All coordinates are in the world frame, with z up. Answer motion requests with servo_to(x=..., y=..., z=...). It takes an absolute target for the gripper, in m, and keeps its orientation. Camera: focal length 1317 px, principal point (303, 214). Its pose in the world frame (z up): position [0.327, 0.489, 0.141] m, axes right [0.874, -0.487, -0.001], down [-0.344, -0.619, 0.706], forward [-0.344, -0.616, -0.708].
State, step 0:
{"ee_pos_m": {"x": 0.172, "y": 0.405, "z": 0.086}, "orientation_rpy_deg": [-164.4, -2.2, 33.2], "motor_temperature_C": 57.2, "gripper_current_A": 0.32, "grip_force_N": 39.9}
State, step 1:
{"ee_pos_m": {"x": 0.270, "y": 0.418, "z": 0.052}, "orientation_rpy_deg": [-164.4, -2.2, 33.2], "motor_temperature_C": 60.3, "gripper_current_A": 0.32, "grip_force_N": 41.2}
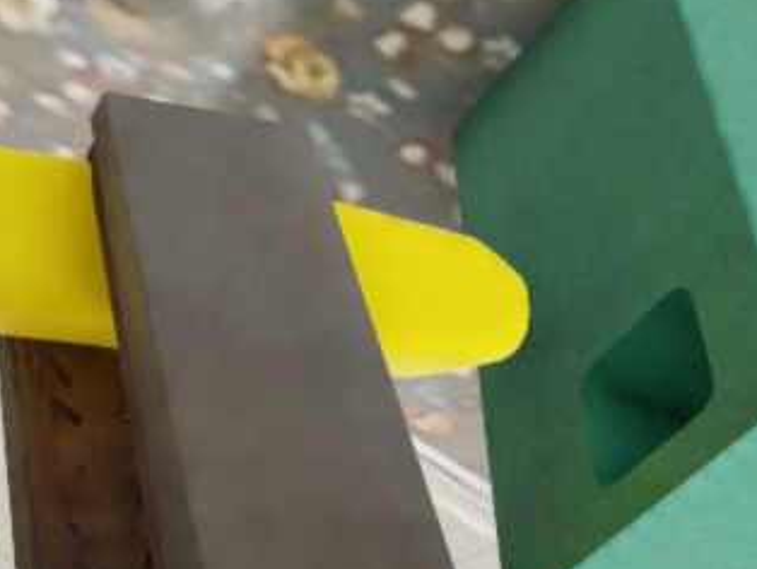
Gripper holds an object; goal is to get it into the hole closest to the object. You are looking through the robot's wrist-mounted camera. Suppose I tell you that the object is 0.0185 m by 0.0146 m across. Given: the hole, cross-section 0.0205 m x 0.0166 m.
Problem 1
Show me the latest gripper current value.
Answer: 0.32 A
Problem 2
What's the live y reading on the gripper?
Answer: 0.418
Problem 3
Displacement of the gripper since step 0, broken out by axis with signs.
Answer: {"x": 0.098, "y": 0.013, "z": -0.034}
